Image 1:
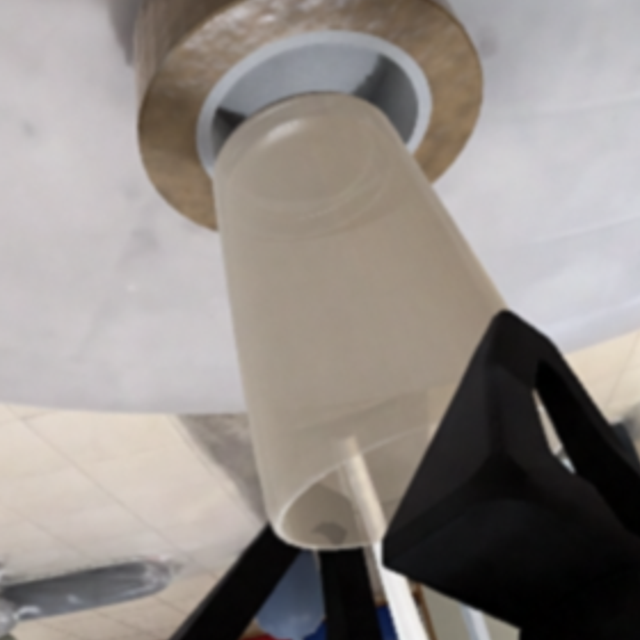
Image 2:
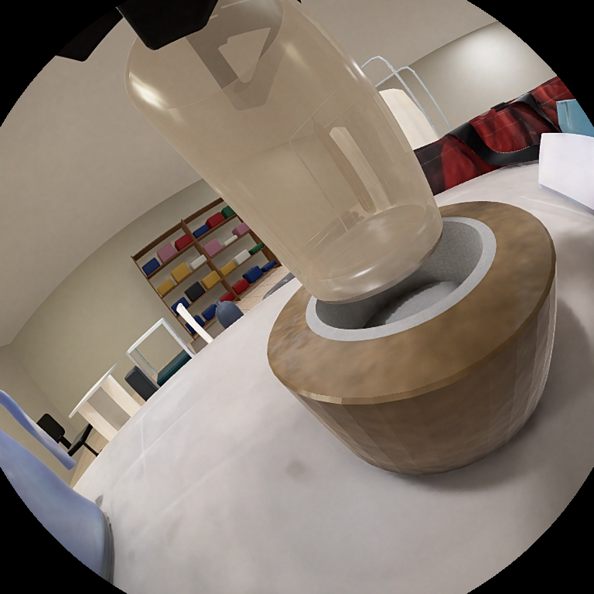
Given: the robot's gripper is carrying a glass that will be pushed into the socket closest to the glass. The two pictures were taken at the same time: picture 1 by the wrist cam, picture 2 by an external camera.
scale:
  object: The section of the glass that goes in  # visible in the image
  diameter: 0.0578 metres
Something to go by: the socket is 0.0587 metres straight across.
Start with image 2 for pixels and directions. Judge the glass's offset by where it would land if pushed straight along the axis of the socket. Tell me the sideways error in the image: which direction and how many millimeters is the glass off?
Left, 4 mm
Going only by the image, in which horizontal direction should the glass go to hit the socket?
Rightward
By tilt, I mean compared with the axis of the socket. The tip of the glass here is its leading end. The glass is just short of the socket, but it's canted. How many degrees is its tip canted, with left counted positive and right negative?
-2°
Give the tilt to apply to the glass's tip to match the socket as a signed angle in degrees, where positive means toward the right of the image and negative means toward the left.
-2°
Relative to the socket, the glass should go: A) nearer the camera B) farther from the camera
A
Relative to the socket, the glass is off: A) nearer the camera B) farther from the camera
B
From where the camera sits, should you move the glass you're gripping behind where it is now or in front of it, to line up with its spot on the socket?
In front
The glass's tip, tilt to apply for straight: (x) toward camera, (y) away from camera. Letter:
x
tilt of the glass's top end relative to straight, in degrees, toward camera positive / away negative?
+3°
